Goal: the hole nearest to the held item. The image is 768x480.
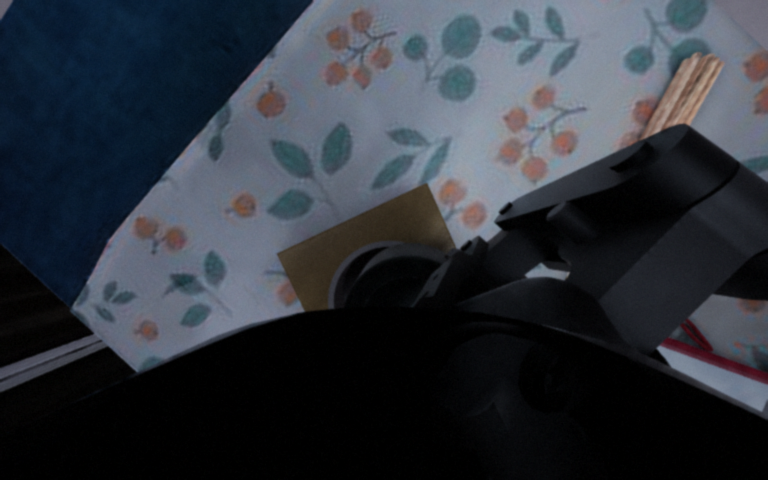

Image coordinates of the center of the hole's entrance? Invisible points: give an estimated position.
(389, 303)
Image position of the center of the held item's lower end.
(411, 301)
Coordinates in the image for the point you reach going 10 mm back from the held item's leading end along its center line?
(411, 305)
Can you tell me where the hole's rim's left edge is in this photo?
(333, 304)
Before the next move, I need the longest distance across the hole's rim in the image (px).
114
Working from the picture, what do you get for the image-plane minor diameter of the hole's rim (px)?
110
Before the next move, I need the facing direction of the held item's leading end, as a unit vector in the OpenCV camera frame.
[0.14, 0.01, 0.99]
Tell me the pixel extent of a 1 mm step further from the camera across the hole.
1.4
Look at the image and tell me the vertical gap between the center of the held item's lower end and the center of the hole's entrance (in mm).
5.3
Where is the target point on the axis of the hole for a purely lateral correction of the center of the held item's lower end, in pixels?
(389, 305)
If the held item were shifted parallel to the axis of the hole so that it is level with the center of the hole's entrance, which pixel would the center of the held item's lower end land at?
(411, 298)
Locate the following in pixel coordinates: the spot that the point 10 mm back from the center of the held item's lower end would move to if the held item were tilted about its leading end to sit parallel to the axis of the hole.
(412, 306)
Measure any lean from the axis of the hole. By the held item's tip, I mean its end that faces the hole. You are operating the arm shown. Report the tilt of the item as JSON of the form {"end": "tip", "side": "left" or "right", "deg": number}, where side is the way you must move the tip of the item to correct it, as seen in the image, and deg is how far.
{"end": "tip", "side": "left", "deg": 4.6}
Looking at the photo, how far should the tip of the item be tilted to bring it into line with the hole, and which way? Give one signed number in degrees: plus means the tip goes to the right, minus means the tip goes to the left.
-4.6°
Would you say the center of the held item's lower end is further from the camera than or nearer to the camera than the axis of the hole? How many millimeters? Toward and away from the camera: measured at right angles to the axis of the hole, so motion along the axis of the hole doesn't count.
2.9 mm nearer
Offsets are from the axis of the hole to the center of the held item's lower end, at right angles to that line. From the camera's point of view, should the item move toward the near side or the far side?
Toward the far side.
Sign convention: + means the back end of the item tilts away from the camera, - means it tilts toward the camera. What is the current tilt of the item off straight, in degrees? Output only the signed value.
-4.7
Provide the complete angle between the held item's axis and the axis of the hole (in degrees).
6.6
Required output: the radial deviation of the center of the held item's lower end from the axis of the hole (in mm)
15.1
